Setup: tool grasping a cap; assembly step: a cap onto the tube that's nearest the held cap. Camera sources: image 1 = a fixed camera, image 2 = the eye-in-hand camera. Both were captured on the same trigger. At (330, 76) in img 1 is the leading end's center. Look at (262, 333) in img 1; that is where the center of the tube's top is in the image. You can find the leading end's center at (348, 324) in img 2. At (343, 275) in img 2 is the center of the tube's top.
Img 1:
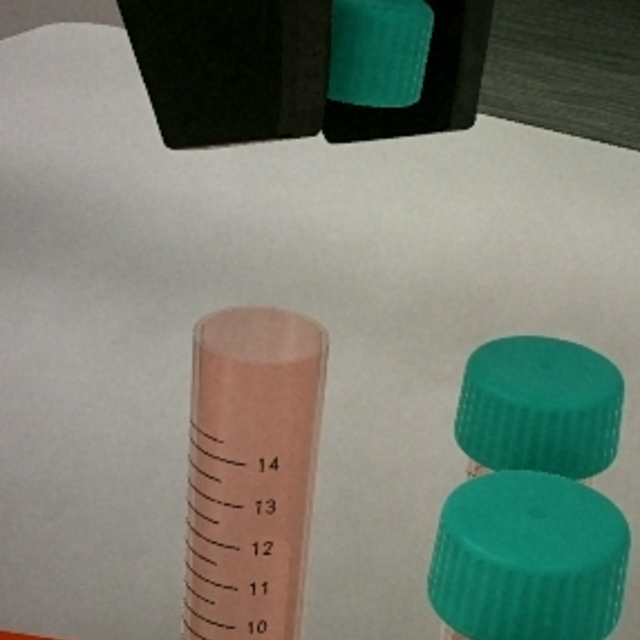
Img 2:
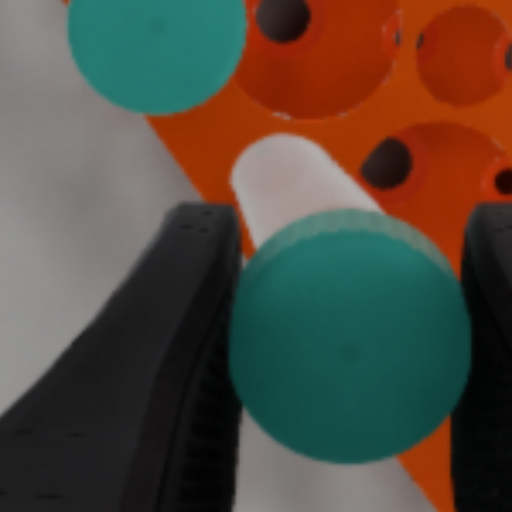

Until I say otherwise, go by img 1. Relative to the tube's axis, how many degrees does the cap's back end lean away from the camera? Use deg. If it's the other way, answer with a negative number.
+3

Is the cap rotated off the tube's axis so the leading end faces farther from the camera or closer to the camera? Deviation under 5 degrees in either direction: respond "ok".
ok

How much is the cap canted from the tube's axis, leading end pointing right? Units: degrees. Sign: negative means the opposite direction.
-7

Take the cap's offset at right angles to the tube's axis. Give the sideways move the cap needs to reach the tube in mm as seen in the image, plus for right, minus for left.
-6 mm

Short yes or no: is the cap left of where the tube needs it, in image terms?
No

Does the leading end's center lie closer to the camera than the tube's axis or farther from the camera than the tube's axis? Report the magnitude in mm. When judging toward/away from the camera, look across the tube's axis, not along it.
0 mm

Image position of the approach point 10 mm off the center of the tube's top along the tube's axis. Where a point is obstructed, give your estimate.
(267, 259)

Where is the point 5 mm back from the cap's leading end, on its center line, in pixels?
(339, 35)

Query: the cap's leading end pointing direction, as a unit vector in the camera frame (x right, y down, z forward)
[-0.26, 0.89, 0.38]

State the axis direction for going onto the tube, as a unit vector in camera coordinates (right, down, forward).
[-0.15, 0.88, 0.45]

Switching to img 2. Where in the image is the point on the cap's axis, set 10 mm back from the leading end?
(350, 350)

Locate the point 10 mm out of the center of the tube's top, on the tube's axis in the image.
(356, 297)

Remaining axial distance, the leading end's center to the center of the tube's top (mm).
33 mm

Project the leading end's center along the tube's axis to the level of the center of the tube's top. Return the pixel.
(307, 244)

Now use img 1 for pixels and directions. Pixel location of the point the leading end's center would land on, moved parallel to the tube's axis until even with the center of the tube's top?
(307, 335)
